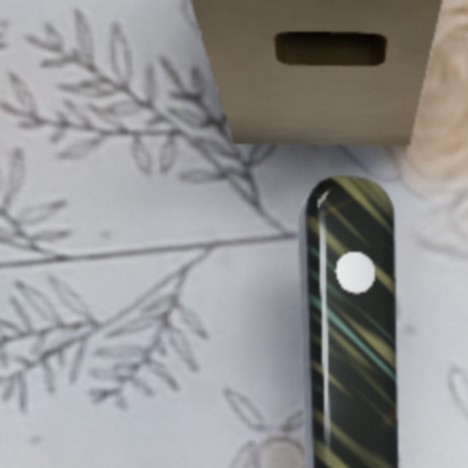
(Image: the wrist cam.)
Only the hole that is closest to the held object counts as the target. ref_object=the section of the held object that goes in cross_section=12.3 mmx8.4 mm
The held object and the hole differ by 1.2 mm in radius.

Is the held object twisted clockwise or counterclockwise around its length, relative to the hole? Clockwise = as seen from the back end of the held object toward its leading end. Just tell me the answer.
clockwise

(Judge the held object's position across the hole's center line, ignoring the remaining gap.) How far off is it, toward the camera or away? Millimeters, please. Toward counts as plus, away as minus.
-1.6 mm

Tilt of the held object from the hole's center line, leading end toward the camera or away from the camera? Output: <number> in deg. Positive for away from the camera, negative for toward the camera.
0

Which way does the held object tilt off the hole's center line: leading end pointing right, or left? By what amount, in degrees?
1° left
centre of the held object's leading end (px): (345, 181)
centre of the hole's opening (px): (330, 49)
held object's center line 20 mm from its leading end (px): (348, 330)
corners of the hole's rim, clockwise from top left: (272, 31), (388, 33), (384, 66), (277, 64)
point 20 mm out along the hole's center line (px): (332, 202)
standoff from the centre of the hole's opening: 0.0168 m
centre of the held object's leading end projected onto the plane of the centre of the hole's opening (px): (343, 54)
